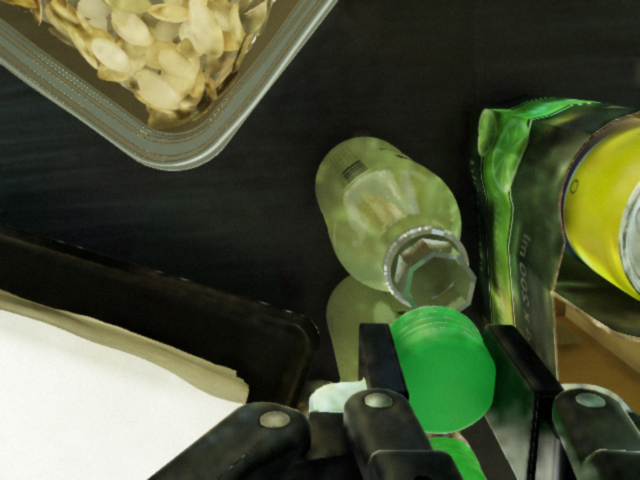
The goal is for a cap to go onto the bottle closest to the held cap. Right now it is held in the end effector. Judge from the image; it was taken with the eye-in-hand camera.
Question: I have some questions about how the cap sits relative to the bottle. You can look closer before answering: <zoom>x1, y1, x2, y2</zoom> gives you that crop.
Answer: <zoom>290, 210, 530, 450</zoom>
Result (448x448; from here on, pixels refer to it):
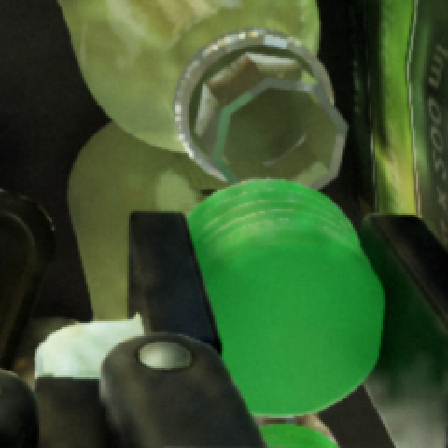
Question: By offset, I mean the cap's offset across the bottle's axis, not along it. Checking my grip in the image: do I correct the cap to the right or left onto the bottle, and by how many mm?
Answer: Right, 7.2 mm
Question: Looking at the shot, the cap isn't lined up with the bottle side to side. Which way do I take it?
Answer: Right
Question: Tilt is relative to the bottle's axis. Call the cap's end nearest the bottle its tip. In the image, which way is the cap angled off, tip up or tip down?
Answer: Tip up
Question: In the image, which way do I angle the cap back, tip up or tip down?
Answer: Tip down
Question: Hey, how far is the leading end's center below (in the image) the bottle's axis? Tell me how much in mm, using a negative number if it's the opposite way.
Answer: 9.8
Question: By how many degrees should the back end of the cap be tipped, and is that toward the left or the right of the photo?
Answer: 3°, toward the right.
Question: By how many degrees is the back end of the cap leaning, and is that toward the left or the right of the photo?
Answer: 3°, toward the left.
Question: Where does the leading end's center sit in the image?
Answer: [260, 263]
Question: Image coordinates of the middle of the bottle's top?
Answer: [280, 143]
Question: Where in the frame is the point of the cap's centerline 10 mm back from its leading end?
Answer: [274, 298]
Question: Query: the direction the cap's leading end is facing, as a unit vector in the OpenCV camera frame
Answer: [-0.02, -0.30, 0.95]
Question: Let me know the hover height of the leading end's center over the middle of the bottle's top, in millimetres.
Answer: 20.5
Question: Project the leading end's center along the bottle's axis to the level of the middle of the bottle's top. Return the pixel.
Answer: [229, 207]
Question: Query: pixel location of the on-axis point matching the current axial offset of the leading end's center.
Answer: [317, 192]
